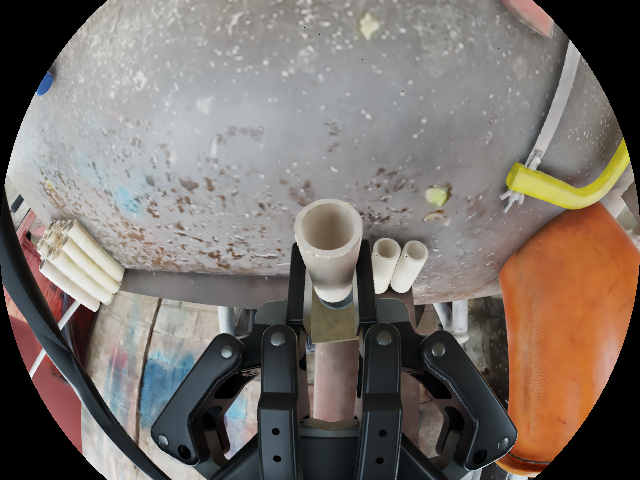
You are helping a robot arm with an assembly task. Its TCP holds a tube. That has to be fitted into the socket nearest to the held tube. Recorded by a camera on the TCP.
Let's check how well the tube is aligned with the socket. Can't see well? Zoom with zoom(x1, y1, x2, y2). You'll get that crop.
zoom(280, 200, 420, 340)
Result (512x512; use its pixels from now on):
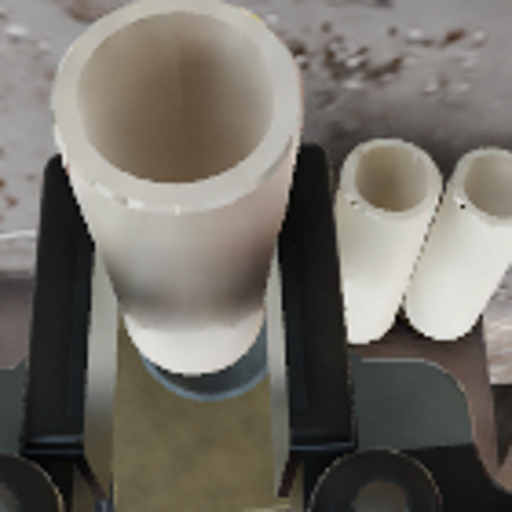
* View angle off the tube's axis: 17°
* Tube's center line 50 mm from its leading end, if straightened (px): (180, 213)
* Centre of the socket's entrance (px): (209, 326)
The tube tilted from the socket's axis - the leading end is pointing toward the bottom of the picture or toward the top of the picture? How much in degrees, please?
Down, 6°
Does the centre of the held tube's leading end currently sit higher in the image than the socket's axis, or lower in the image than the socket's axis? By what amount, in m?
Lower, 0.001 m
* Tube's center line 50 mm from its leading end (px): (182, 165)
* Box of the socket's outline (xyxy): [141, 259, 278, 394]
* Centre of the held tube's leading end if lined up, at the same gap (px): (208, 302)
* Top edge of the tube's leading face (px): (193, 241)
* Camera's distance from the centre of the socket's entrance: 15.2 cm
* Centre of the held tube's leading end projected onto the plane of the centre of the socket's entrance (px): (197, 329)
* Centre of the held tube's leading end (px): (194, 306)
